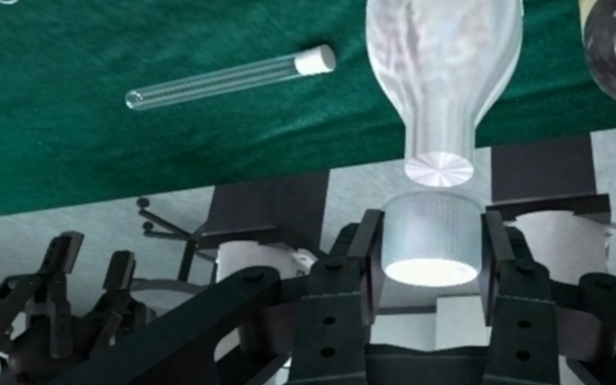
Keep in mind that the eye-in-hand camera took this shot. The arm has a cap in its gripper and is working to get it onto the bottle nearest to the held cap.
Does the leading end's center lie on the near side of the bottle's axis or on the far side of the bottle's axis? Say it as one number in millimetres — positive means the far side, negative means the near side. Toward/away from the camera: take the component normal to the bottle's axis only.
-13.0
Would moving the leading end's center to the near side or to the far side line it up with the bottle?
Far side
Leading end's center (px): (433, 210)
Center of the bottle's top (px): (439, 171)
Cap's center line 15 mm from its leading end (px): (431, 252)
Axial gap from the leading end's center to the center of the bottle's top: 22.3 mm
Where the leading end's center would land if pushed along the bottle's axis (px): (435, 152)
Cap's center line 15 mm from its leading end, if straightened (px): (431, 252)
